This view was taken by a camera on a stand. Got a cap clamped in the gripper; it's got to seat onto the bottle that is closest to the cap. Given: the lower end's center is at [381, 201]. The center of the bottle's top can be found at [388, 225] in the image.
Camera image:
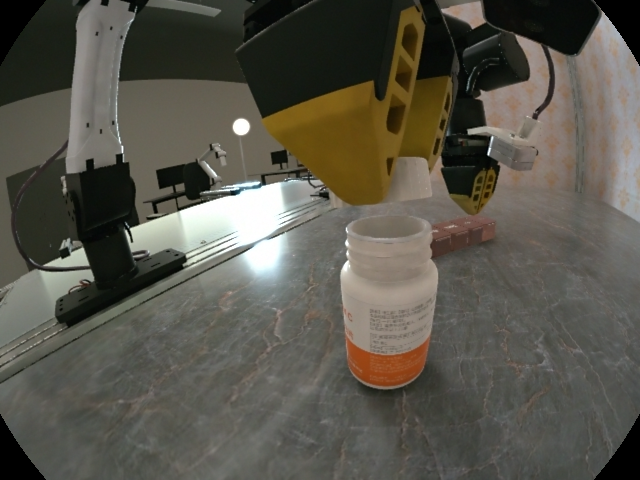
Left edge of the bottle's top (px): [345, 226]
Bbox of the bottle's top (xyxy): [345, 214, 431, 240]
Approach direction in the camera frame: [0.12, 0.94, 0.33]
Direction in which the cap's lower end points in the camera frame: [0.14, 0.98, 0.16]
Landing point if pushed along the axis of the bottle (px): [382, 224]
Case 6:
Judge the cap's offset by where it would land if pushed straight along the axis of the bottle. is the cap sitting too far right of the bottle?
no
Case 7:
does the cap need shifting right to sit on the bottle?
yes
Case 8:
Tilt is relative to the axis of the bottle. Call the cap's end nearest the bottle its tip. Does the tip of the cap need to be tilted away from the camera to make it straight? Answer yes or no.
yes
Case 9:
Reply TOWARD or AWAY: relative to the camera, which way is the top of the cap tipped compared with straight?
AWAY
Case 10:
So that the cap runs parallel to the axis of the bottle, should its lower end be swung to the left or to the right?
Left
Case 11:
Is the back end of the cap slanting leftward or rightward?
It slants leftward.
